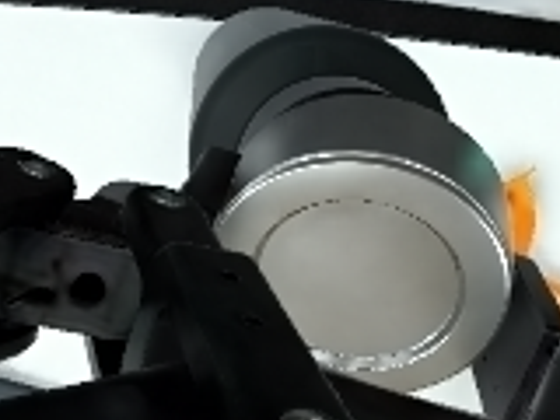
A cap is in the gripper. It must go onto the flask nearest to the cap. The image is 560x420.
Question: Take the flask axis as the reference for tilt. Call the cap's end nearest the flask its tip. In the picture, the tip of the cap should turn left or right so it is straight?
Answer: left

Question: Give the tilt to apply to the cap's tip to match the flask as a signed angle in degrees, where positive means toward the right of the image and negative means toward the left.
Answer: -14.8°

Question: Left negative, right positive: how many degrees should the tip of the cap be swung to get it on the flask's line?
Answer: -14.8°

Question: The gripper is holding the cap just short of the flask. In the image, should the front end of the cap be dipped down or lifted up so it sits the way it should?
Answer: down

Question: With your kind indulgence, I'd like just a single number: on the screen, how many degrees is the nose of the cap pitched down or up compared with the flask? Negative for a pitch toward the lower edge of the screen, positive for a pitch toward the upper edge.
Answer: +19.7°

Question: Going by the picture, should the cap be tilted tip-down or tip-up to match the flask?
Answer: tip-down
